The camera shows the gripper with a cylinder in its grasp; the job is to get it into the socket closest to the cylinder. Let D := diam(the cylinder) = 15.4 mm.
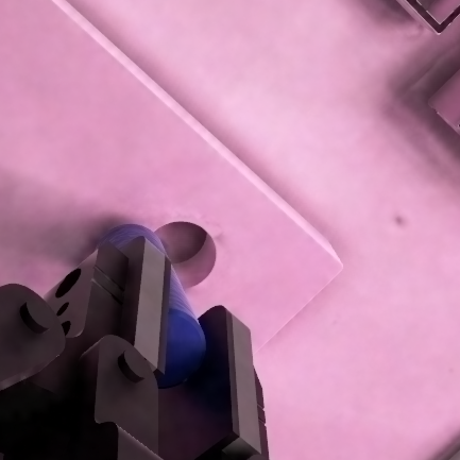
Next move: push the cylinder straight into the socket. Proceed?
Not yet. Tilt the cylinder's tail end 4.0° to the left and 2.5° further from the camera, pivoting on its leading end. Shift the cylinder 10.9 mm to the right and 4.3 mm further from the camera. Then push it straight in.

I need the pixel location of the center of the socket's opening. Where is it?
(179, 256)

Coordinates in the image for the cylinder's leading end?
(128, 256)

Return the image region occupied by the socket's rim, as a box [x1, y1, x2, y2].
[143, 222, 215, 288]

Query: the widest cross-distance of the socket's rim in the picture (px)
73

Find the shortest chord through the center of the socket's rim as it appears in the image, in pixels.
66

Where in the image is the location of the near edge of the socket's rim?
(172, 222)

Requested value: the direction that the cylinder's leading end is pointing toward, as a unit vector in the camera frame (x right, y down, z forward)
[-0.14, -0.26, 0.96]

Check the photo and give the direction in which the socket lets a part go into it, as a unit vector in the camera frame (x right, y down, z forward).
[-0.09, -0.31, 0.95]

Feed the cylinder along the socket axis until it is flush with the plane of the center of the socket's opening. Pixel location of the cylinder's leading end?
(127, 249)

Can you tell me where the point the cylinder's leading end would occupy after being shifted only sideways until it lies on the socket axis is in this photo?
(181, 263)
